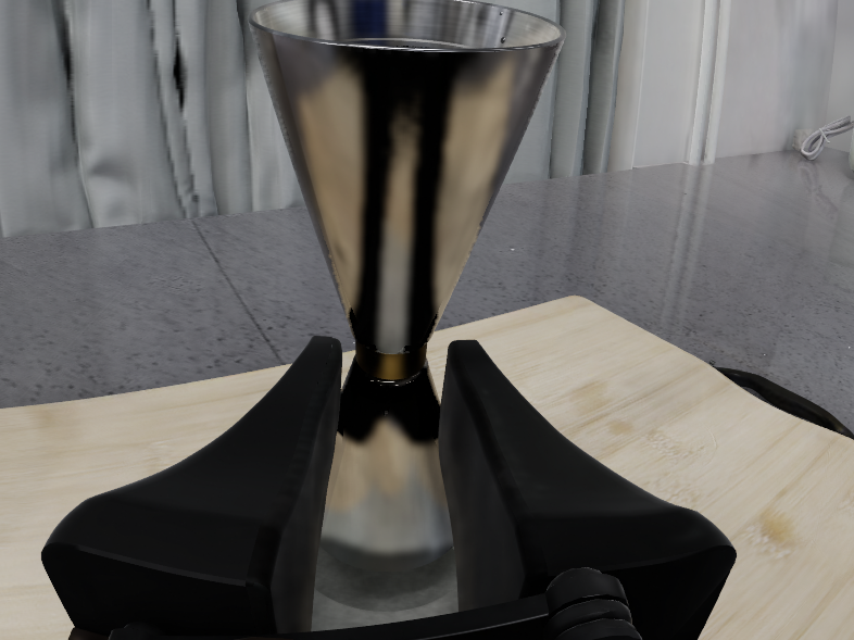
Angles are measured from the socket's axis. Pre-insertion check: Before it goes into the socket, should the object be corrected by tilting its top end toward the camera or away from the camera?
Its top end should be tilted 10° away from the camera.
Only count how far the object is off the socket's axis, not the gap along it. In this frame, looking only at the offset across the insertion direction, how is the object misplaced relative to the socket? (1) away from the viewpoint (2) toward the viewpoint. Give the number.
1
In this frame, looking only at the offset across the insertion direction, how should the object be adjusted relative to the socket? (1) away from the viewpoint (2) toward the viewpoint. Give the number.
2
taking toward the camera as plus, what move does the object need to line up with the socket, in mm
+10 mm
